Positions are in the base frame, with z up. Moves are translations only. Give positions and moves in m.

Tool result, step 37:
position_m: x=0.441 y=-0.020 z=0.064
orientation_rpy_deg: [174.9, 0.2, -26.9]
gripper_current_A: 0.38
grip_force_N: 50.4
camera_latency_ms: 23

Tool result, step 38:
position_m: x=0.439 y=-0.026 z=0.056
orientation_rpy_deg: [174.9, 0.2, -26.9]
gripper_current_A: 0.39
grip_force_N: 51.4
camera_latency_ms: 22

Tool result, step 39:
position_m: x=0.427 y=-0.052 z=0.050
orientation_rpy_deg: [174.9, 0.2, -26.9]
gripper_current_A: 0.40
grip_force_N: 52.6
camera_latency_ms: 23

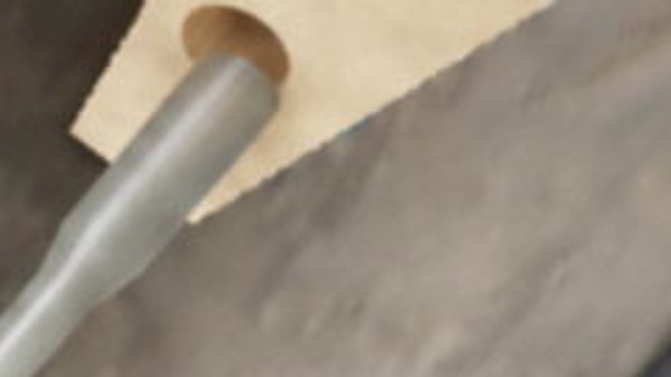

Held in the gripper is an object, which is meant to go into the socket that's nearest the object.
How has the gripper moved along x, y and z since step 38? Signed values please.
x=-0.012 y=-0.026 z=-0.006

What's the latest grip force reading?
52.6 N

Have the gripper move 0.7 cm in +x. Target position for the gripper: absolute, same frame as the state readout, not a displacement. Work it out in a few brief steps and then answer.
Now at x=0.427 y=-0.052 z=0.050
Move by x=0.007 y=0.000 z=0.000
x: 0.427 + 0.007 = 0.434
y: -0.052 + 0.000 = -0.052
z: 0.050 + 0.000 = 0.050
Answer: x=0.434 y=-0.052 z=0.050
